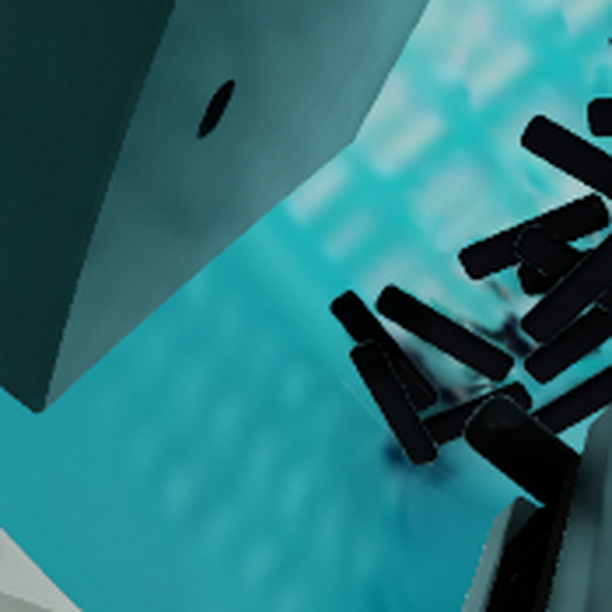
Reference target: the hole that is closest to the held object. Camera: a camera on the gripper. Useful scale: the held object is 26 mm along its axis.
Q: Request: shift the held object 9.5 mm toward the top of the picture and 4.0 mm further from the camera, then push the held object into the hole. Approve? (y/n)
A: No. Tilt the held object's tail end 8° toward the top of the picture and 4° further from the camera, pivoting on its leading end. Then make that move, and slide it straight in.
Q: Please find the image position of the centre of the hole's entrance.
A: (216, 109)
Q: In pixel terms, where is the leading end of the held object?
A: (475, 410)
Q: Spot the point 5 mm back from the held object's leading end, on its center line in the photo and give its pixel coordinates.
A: (523, 449)
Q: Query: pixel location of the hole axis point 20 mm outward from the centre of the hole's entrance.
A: (404, 231)
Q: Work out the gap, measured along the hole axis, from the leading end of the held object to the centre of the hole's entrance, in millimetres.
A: 32.9 mm
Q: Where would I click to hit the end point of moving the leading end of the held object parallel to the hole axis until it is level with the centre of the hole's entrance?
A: (144, 193)
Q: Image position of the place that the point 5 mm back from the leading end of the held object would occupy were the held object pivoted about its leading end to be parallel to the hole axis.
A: (527, 442)
